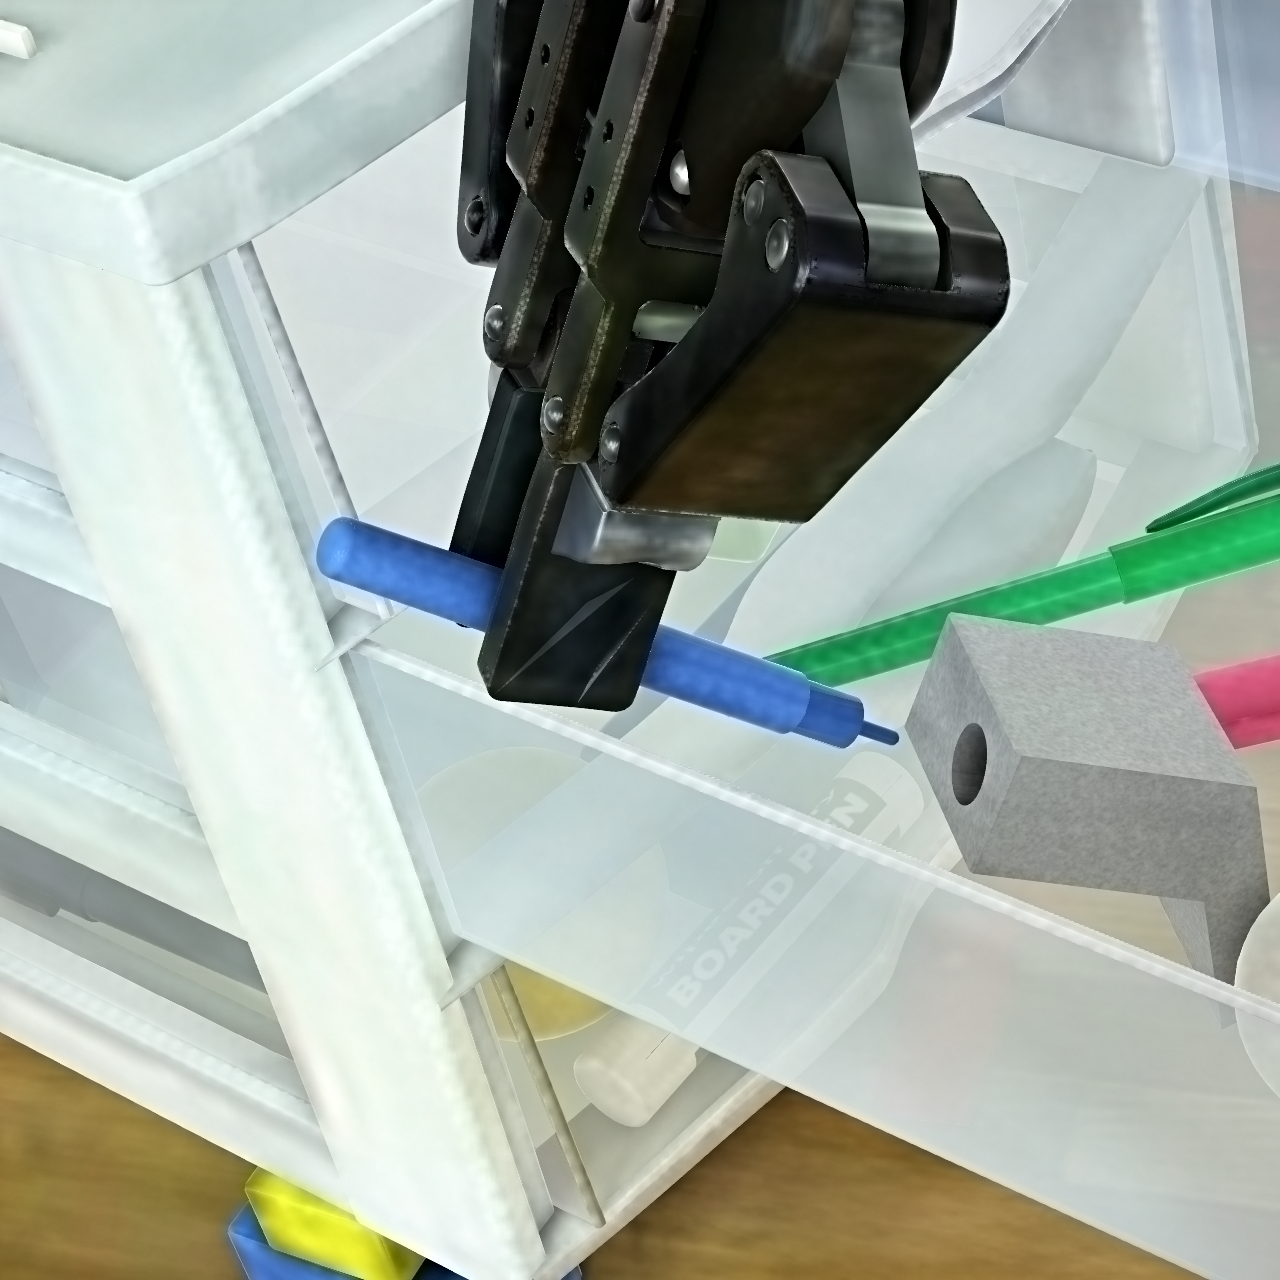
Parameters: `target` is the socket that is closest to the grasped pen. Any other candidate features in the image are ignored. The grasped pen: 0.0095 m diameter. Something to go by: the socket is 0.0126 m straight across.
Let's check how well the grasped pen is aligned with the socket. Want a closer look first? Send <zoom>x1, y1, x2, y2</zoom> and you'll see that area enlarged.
<zoom>620, 490, 1100, 970</zoom>
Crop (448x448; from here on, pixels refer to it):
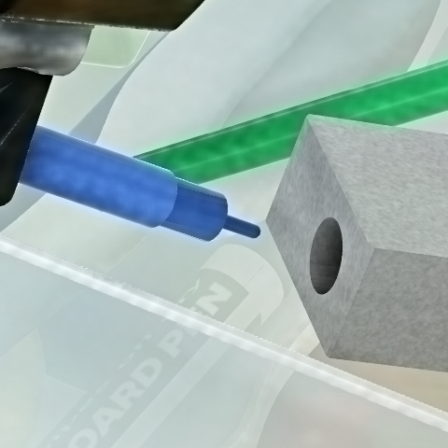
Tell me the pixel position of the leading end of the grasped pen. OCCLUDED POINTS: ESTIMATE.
(259, 233)
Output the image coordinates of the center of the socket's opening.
(325, 255)
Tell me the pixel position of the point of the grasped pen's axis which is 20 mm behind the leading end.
(159, 199)
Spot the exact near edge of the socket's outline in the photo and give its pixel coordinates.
(341, 258)
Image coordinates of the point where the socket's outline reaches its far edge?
(310, 253)
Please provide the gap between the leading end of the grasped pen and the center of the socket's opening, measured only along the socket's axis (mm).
12.9
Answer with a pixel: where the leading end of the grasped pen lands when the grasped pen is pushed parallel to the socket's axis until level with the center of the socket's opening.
(332, 243)
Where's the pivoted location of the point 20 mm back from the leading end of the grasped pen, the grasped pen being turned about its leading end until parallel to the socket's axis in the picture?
(142, 217)
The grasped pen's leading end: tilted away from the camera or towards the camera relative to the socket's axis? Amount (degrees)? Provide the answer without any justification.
13° away
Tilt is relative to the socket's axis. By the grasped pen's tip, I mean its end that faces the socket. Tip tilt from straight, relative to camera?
13° away from the camera.
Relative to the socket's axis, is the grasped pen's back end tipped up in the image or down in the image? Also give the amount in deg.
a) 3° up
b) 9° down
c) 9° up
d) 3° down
c
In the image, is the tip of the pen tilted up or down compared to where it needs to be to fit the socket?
down
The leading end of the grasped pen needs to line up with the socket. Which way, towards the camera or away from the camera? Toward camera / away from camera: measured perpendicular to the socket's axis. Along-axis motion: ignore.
away
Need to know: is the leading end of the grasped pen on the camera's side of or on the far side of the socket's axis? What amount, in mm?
1.9 mm to the camera's side
